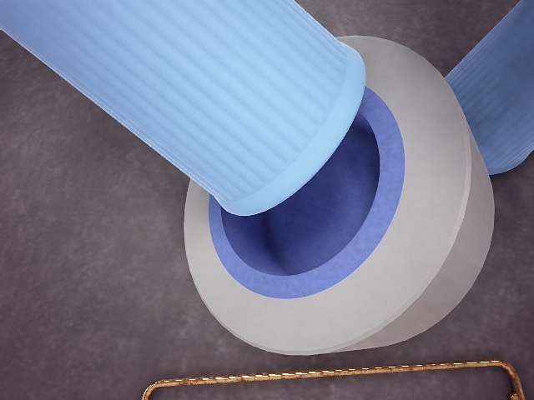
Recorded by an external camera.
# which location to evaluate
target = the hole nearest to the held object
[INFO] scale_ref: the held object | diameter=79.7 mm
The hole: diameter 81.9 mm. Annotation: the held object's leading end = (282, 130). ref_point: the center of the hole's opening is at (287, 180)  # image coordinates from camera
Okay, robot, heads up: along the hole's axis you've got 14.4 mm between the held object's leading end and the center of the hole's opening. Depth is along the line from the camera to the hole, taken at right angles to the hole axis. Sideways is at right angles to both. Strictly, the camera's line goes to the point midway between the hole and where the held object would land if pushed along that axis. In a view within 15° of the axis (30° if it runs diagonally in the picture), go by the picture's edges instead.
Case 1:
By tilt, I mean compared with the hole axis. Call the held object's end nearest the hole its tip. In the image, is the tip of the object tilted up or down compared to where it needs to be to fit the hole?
down

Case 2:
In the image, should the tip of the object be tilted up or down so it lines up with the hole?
up

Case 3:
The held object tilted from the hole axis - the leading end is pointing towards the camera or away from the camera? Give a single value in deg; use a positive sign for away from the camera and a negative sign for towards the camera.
-18
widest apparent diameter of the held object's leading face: 204 px
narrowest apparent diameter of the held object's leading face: 90 px
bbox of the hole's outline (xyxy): [220, 94, 379, 276]
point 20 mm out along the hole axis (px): (258, 164)
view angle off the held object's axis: 64°
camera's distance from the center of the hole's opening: 15.1 cm
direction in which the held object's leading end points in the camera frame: [0.71, 0.48, 0.51]
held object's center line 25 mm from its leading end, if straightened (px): (241, 100)
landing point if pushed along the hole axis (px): (301, 144)
